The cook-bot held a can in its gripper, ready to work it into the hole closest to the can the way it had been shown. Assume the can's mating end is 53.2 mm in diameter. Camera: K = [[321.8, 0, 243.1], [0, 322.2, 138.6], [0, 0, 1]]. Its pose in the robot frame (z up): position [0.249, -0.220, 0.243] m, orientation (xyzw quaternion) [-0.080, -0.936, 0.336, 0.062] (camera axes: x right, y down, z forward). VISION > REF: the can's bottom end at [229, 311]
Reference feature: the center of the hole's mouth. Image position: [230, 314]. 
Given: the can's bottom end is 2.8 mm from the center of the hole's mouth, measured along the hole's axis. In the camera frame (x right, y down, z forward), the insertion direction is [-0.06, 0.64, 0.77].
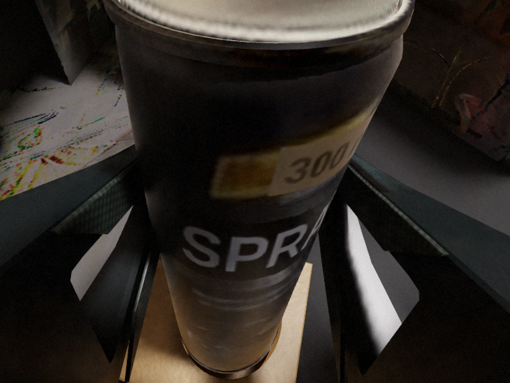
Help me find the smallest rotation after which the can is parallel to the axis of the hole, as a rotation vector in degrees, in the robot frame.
[-6, 1, 0]
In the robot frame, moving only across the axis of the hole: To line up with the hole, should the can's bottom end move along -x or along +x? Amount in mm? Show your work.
Move right ≈ 0.8 mm, along [-0.98, 0.19, 0.00]
Move toward the bottom of the picture ≈ 0.8 mm, along [0.19, 0.98, 0.00]
x: 0.8 × -0.98 + 0.8 × 0.19 = -0.6 mm
Final answer: -x, 0.6 mm
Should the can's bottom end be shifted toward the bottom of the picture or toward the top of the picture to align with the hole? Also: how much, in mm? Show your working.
Bottom at [229, 311], hole at [230, 314]
Gap along the axis ≈ 2.8 mm
Pushed straight in, it lands at [229, 312]
Its miss has a component of 1.8 px toward the top of the picture
Scale that way ≈ 2.13 px/mm
Offset = 1.8 / 2.13 = 0.8 mm
Final answer: down, 0.8 mm
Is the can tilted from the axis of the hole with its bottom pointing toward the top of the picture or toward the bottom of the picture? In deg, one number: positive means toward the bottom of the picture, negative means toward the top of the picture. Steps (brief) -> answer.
Bottom at [229, 311]
50 mm back along its center line: [233, 268]
If it were straight, that would be at [233, 282]
The difference has a component of 14.4 px toward the top of the picture
At about 2.57 px/mm, that's 14.4 / 2.57 = 5.6 mm
Its rear end leans asin(5.6 / 50) = 6° that way, so its bottom points toward the bottom of the picture
Final answer: +6
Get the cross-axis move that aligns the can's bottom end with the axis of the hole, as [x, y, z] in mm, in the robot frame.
[-0.6, 1.0, 0.0]
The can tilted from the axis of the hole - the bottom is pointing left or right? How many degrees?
0°
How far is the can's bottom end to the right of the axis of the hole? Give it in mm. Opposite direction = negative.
-0.8
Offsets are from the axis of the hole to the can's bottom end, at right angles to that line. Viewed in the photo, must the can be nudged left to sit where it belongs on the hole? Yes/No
No
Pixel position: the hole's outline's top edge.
[231, 261]
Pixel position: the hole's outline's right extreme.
[282, 314]
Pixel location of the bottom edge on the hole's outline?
[229, 379]
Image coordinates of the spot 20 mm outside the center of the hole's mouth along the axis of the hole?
[232, 304]
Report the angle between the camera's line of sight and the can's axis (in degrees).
18°
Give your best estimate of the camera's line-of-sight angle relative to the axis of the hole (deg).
11°
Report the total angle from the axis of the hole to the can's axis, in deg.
6°
